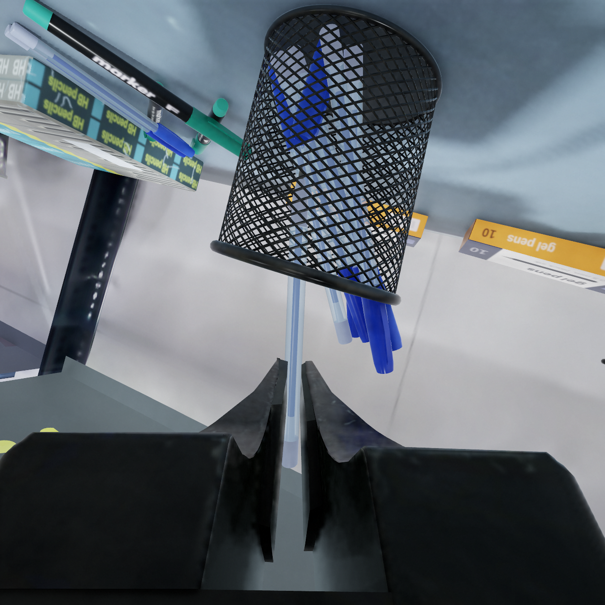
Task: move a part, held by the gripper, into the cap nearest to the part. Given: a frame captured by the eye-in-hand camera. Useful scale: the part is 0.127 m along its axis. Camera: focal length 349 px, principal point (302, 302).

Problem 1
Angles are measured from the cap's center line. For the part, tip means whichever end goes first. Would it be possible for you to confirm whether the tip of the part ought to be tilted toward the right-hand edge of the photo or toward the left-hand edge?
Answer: It ought to be tilted toward the right-hand edge.

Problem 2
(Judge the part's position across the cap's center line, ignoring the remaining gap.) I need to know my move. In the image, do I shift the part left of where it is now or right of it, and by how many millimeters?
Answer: Left of it, 3.1 mm

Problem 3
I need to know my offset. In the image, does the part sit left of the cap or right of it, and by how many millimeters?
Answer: Right of it, 3.1 mm

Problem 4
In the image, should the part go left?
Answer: Yes

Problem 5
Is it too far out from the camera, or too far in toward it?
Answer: Too far in toward the camera, 3.3 mm.

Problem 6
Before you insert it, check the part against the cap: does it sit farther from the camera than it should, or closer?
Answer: Closer

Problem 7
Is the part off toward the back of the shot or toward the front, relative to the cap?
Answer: Toward the front

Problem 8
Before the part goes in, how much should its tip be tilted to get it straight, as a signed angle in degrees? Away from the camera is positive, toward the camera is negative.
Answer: -2°

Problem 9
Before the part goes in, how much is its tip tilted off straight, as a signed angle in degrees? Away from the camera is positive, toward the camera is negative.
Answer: +2°

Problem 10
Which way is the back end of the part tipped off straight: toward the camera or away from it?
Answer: The back end is tipped toward the camera.
